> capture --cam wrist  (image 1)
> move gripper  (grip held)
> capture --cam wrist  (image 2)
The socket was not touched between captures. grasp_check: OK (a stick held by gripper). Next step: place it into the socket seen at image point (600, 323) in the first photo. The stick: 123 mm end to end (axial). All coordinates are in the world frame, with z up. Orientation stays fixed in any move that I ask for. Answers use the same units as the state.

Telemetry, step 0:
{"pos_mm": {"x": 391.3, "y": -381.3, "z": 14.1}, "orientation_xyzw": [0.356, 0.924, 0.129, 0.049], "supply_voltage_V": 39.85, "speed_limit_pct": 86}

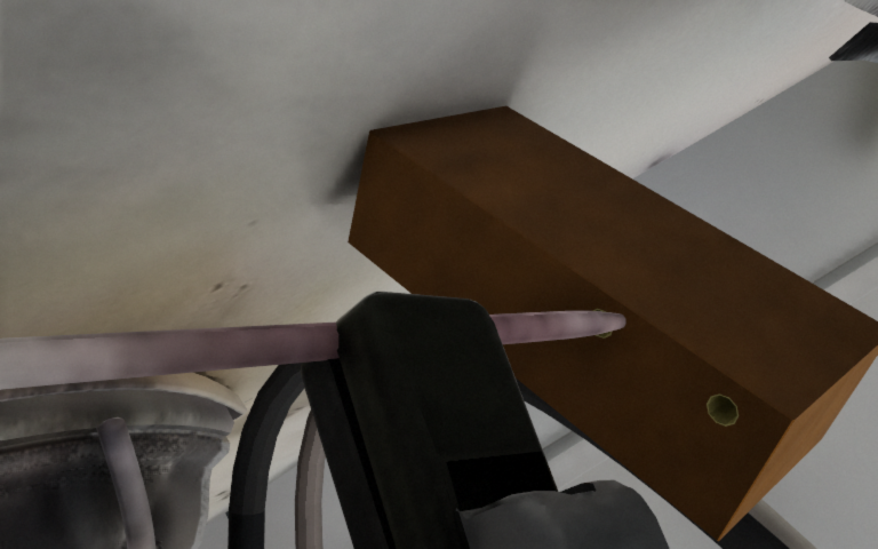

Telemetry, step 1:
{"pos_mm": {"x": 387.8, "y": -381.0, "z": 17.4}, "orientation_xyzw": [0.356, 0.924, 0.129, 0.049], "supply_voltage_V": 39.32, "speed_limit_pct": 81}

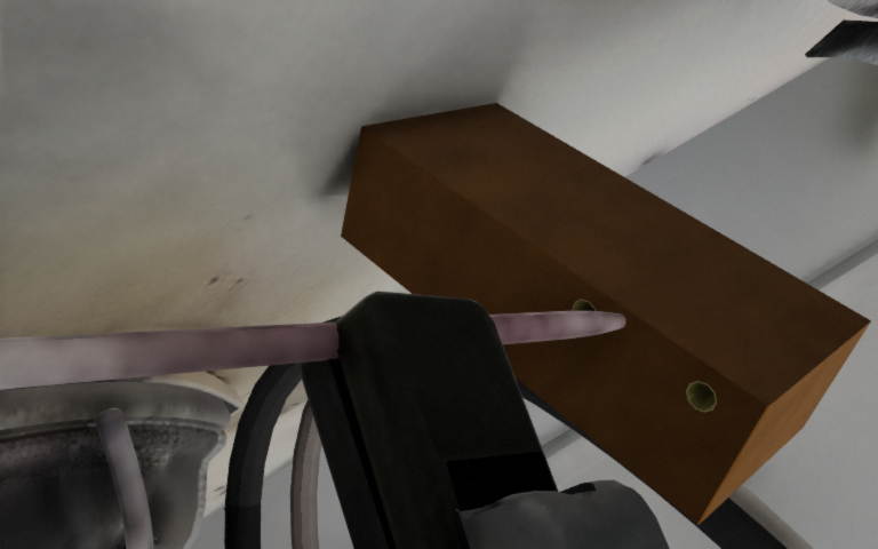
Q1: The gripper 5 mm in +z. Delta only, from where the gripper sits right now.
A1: {"x": 0.0, "y": 0.0, "z": 5.0}
